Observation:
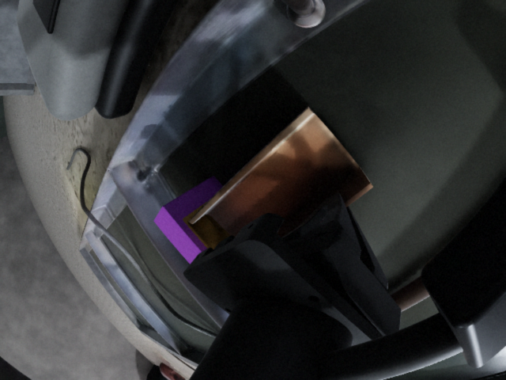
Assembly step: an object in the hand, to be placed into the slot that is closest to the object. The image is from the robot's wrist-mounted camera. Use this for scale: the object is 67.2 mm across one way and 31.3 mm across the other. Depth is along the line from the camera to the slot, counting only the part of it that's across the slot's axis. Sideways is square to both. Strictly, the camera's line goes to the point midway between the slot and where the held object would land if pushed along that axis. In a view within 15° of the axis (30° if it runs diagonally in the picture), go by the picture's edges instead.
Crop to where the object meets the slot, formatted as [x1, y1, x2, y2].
[100, 100, 350, 350]
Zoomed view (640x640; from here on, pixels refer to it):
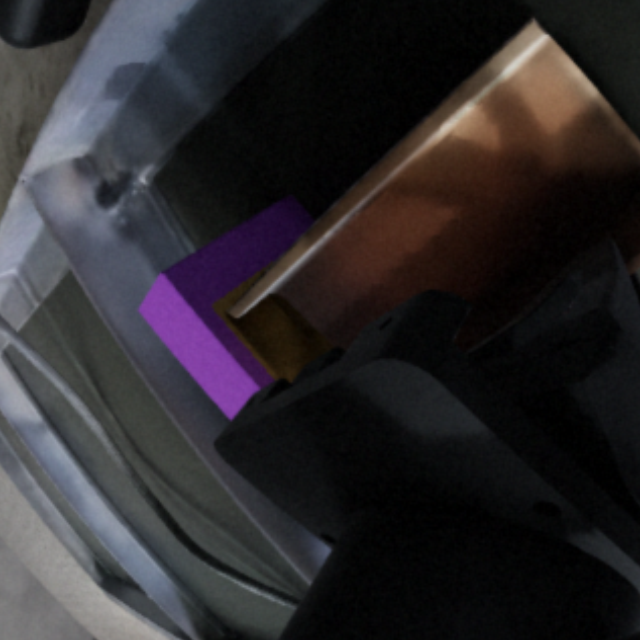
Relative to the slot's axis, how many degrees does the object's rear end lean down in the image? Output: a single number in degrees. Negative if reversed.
0
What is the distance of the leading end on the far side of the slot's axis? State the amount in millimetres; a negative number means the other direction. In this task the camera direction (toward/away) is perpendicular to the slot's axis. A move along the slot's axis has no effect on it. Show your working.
Leading end at (316, 356), slot at (312, 361)
Gap along the axis ≈ 10.1 mm
Pushed straight in, it lands at (302, 367)
Its miss has a component of 11.2 px toward the camera
Scale that way ≈ 2.13 px/mm
Offset = 11.2 / 2.13 = 5.3 mm
Answer: -5.3
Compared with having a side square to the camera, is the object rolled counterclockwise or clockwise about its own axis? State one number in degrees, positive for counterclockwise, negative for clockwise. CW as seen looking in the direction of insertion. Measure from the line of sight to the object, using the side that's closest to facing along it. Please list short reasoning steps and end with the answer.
Across its leading end, its midline runs from (247, 289) to (383, 418)
Square to the camera, that would run from (258, 281) to (376, 430)
So it's rolled about 13° counterclockwise
Answer: 13
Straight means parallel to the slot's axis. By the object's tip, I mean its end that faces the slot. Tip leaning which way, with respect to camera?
Toward the camera.
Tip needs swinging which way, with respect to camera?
Away from the camera.
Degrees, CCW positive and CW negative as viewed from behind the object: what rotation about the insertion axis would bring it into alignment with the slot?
-8°
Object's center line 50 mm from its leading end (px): (417, 277)
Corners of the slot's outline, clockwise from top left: (223, 312), (277, 272), (393, 402), (351, 455)
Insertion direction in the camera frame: [-0.59, 0.53, 0.61]
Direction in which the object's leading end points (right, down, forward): [-0.68, 0.59, 0.43]
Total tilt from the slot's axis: 12°
